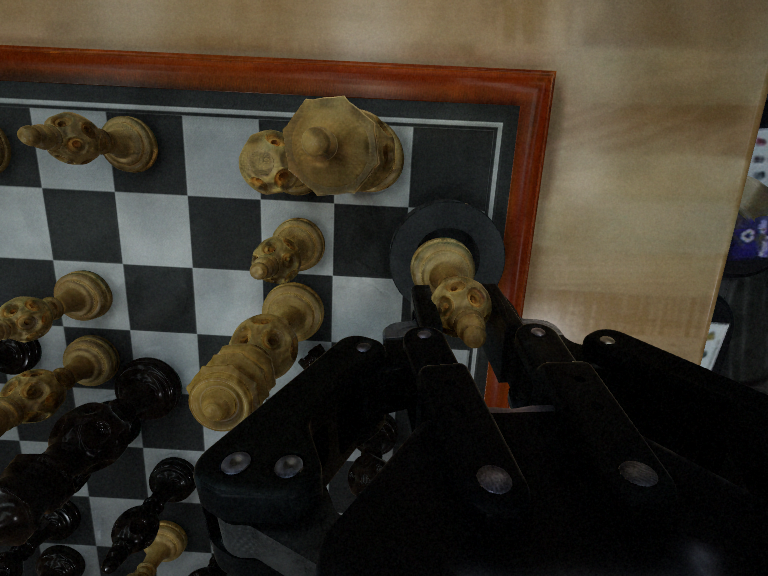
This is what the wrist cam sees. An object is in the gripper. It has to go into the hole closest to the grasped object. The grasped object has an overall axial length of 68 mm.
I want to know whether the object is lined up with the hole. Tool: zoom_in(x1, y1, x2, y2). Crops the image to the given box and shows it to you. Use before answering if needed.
zoom_in(330, 160, 560, 390)
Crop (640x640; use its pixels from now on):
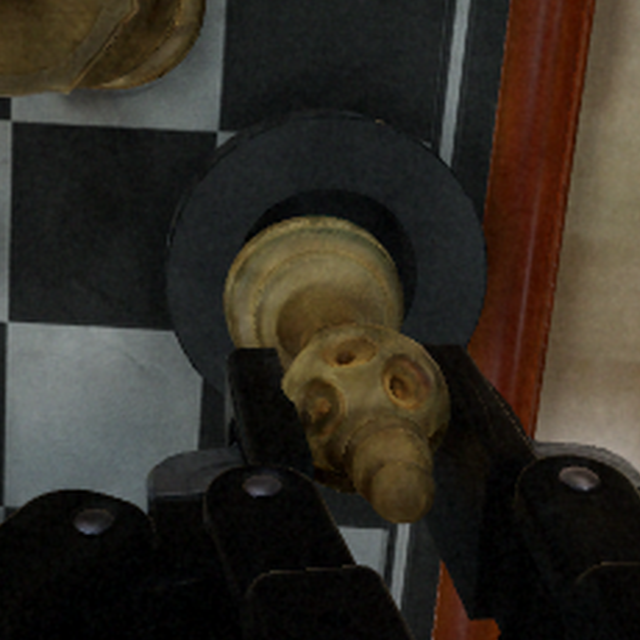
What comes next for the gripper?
Swing the object's tail end 4 degrees left and 8 degrees up in the image, pivoting on its leading end. Move the object 5 mm right. Then push it straight in.
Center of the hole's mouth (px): (325, 279)
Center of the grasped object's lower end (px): (308, 297)
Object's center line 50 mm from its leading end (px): (373, 434)
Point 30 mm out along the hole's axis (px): (346, 316)
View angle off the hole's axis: 13 degrees
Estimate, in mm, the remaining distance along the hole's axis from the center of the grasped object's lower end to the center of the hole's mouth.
Can't tell exactly when looking along the axis: probably 8 to 31 mm. A look from the side would settle it.
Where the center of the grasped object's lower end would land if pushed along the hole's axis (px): (297, 271)
